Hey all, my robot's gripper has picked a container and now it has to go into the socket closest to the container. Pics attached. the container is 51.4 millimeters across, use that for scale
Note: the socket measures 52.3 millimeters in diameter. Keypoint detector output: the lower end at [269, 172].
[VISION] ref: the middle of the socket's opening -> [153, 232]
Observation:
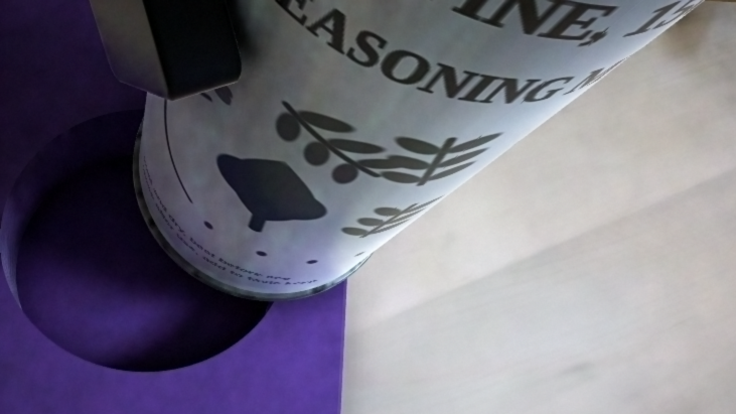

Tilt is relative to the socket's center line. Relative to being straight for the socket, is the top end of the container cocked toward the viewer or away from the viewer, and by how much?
Toward the viewer, 4°
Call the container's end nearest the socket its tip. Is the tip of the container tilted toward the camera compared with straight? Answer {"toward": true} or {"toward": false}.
{"toward": false}
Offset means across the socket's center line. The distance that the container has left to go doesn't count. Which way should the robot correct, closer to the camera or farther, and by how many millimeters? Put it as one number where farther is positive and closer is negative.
-15.9 mm
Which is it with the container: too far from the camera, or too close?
Too far from the camera, 15.9 mm.
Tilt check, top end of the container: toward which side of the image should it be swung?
Left
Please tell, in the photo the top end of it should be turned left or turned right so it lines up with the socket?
left
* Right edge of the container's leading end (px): [391, 206]
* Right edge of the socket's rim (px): [288, 263]
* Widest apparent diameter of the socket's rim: 290 px
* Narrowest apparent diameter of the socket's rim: 262 px
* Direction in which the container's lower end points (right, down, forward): [-0.34, 0.28, 0.90]
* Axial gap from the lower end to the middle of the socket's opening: 4.6 mm
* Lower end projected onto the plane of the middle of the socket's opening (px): [266, 182]
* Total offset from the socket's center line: 24.4 mm
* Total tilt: 5 degrees
